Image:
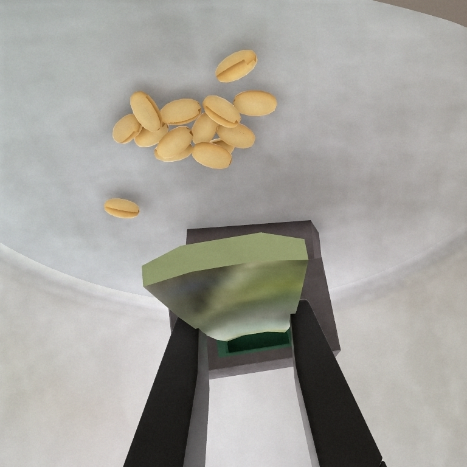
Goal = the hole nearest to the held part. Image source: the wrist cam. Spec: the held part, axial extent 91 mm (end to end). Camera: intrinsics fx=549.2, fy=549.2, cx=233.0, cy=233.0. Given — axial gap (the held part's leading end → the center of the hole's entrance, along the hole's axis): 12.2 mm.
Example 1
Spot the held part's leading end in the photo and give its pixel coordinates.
[254, 328]

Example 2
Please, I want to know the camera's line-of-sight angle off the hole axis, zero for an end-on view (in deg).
9

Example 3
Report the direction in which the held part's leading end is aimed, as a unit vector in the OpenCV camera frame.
[0.08, 0.29, 0.95]

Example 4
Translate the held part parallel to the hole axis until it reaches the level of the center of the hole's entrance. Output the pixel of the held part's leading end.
[256, 334]

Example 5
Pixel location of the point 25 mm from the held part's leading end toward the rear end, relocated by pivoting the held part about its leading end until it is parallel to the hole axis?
[249, 313]

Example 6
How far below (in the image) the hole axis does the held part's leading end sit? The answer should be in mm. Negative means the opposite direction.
0.0

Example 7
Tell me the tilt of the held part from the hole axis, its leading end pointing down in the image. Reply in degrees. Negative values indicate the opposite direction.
-2

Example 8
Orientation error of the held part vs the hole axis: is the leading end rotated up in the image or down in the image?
up

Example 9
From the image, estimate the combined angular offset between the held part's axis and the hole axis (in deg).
2
